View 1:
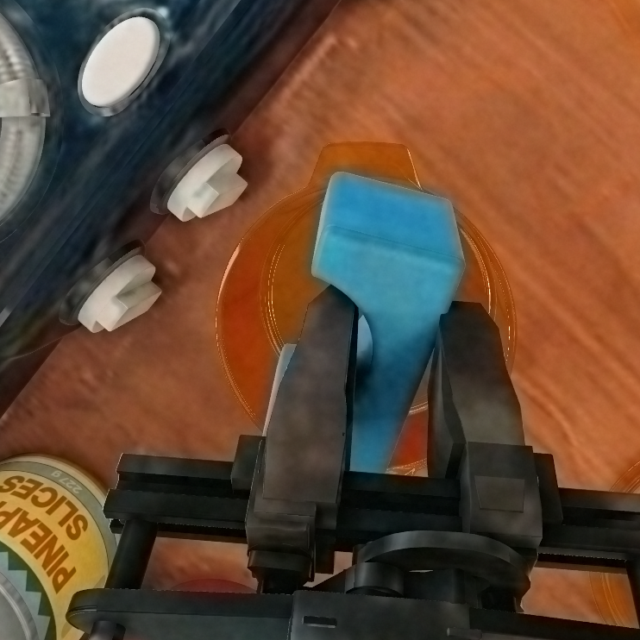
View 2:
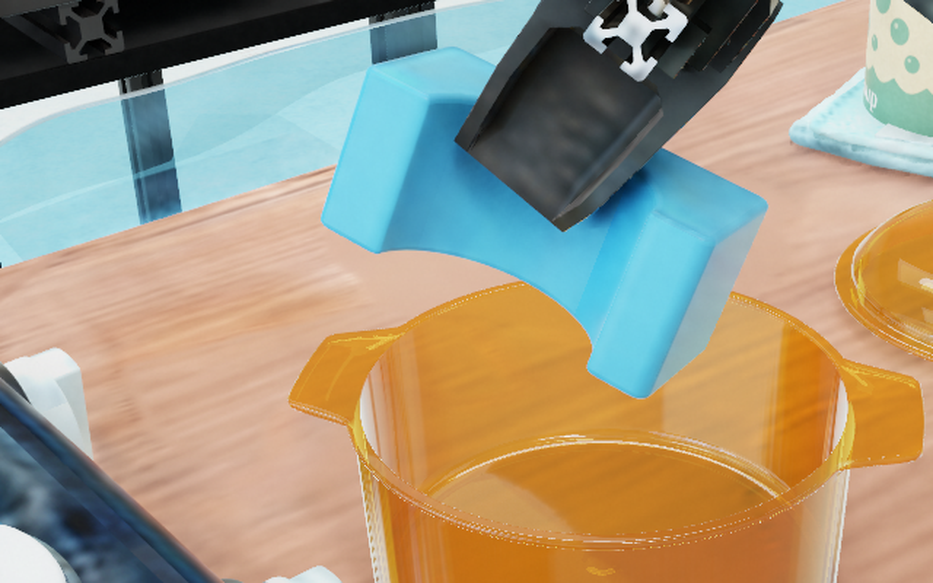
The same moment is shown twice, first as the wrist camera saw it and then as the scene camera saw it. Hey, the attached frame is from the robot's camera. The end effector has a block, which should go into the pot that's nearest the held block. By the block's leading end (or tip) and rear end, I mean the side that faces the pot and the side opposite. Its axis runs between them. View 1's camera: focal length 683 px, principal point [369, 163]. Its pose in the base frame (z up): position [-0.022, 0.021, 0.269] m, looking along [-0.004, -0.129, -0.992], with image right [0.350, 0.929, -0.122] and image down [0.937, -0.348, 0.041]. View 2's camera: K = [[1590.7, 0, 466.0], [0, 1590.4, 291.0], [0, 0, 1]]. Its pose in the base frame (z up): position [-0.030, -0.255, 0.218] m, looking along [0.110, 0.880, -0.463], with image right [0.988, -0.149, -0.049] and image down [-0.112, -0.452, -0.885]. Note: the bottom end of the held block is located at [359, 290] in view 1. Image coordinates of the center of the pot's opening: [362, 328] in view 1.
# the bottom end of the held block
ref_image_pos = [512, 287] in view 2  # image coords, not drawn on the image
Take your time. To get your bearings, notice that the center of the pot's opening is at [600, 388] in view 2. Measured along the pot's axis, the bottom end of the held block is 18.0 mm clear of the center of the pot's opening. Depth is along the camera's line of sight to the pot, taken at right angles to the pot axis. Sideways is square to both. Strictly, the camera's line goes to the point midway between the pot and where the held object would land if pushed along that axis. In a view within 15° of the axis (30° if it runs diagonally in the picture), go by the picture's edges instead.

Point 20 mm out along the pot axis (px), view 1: [351, 350]
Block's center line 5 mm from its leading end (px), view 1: [359, 301]
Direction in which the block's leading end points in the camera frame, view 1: [0.01, -0.38, 0.92]
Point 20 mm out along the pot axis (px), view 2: [599, 286]
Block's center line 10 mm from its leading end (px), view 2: [531, 236]
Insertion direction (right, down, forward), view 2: [0.05, 0.89, 0.46]
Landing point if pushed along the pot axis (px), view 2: [516, 377]
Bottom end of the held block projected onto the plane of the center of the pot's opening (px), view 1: [368, 276]

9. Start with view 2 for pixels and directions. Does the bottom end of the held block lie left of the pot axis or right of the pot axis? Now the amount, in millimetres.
Left, 15 mm

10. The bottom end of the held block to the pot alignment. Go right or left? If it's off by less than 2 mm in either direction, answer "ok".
Right

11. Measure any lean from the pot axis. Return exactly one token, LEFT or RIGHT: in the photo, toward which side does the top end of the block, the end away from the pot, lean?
RIGHT

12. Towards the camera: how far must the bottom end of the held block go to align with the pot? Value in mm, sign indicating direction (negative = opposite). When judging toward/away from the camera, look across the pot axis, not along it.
4

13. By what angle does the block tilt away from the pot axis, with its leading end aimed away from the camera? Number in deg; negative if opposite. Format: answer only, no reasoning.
-2

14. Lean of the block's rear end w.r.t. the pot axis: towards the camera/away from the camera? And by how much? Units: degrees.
Away, 2°

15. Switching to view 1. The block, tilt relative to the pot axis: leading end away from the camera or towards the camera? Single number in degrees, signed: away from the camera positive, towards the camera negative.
-16

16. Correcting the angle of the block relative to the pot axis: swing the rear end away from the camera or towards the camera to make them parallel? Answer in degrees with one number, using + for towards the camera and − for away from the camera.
16
